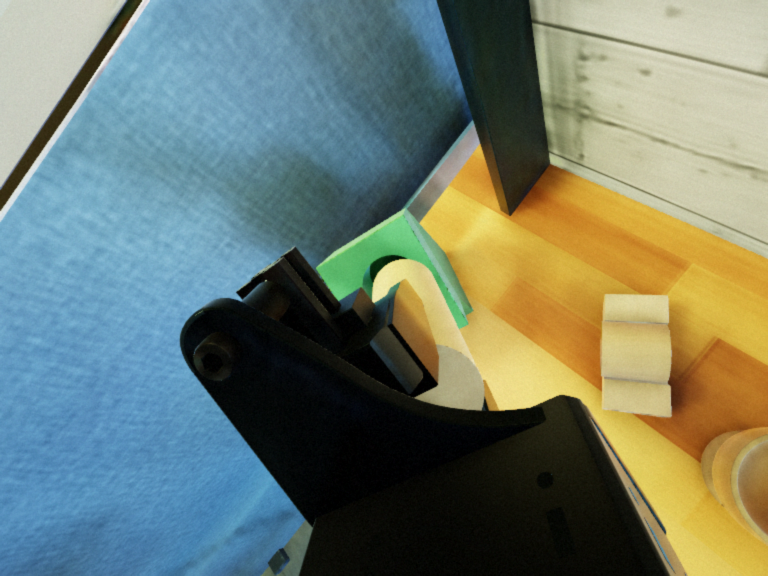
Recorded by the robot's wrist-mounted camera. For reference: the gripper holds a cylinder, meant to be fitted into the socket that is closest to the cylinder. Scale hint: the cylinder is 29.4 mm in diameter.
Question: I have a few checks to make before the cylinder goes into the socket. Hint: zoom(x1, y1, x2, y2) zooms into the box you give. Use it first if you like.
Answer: zoom(330, 230, 460, 360)
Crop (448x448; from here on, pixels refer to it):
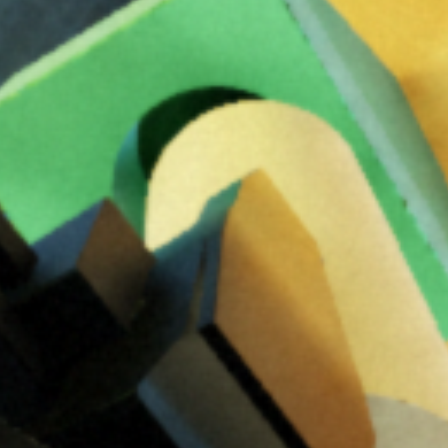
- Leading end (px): (257, 207)
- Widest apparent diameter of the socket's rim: 213 px
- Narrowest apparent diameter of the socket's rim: 204 px
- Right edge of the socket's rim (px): (324, 193)
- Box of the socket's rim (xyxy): [112, 86, 324, 292]
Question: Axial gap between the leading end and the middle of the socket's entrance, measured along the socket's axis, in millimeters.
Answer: Hard to tell from nearly end-on: about 4 to 24 mm. A look from the side would help.
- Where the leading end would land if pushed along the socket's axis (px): (259, 185)
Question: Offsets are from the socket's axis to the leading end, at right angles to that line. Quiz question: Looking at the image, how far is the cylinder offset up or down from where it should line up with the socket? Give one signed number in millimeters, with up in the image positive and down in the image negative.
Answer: +1 mm
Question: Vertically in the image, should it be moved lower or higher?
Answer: Lower
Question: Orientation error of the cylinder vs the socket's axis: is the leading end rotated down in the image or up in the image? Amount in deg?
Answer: 2° up
